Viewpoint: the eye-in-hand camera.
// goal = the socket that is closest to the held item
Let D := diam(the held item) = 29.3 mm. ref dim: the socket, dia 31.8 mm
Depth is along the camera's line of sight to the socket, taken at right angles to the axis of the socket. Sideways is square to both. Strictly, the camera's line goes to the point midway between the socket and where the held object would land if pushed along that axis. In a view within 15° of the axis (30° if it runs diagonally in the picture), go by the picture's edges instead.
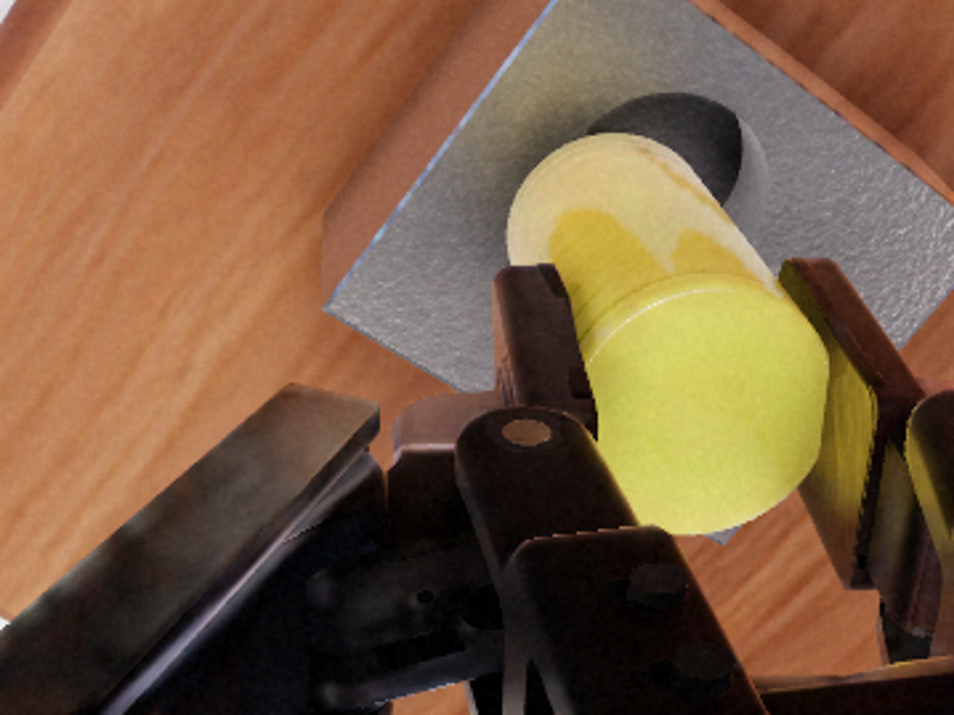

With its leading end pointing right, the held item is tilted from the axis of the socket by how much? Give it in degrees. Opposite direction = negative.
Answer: -2.0
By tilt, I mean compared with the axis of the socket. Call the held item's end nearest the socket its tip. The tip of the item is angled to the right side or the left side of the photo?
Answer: It is angled to the left side.
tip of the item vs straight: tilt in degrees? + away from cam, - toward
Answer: +4.4°
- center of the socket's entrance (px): (665, 195)
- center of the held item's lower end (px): (609, 232)
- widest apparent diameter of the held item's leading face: 207 px
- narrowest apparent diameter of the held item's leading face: 192 px
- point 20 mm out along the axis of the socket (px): (694, 252)
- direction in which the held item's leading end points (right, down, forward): [-0.04, -0.35, 0.94]
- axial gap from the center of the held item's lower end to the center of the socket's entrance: 7.6 mm
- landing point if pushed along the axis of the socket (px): (600, 211)
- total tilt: 4.9 degrees
